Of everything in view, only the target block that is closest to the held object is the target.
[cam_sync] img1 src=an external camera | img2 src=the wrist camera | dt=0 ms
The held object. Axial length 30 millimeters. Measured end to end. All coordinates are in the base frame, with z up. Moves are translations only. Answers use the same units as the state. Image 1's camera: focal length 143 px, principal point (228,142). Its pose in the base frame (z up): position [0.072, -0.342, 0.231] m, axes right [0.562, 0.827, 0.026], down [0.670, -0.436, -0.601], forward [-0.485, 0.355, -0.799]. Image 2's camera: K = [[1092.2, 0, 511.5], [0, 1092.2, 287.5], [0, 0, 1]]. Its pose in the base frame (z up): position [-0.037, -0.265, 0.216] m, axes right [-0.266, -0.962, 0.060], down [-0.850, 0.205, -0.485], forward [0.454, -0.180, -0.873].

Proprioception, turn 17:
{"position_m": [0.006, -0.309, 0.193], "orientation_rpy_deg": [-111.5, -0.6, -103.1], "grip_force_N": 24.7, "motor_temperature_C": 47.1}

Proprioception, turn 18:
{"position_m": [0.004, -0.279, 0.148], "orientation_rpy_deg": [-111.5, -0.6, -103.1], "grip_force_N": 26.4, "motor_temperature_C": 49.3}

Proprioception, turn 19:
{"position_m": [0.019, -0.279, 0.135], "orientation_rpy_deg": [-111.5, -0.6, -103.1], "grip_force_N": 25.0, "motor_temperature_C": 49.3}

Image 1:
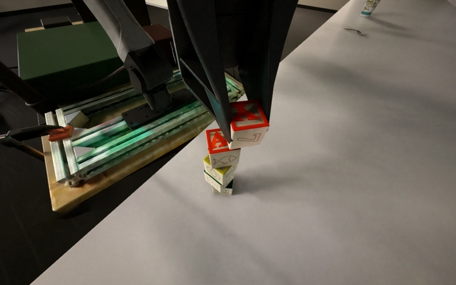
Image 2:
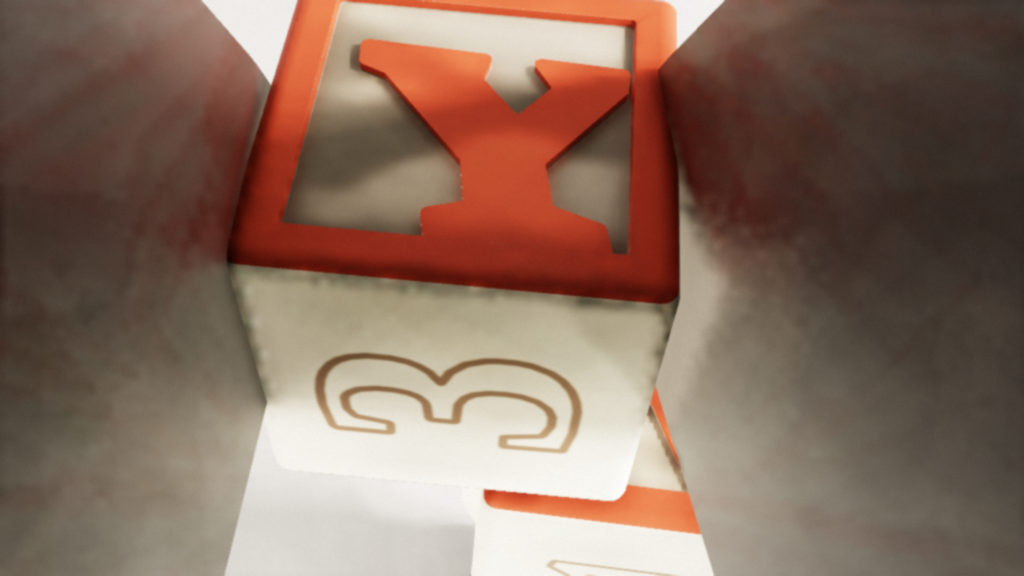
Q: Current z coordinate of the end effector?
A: 0.135
